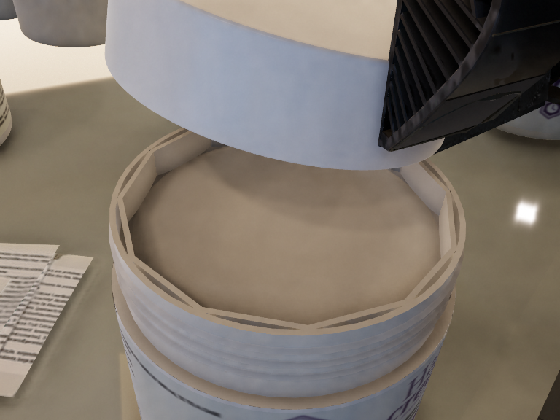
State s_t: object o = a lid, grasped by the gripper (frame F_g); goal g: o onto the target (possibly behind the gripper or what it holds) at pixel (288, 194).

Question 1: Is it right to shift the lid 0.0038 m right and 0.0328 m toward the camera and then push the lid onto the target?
Not yet. Swing the lid's upper end 11.3° left and 6.2° toward the camera, pivoting on its lower end. Then make that move, and slide it straight on.
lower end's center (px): [281, 80]
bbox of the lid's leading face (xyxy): [104, 20, 443, 169]
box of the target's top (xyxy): [110, 109, 466, 335]
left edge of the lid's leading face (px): [112, 38]
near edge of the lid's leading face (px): [279, 160]
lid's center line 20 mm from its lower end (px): [298, 13]
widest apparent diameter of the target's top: 356 px
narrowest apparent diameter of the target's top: 225 px
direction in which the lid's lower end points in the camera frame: [-0.24, 0.81, 0.54]
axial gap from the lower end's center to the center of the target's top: 0.0175 m
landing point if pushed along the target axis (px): [279, 131]
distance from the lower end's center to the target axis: 0.0330 m
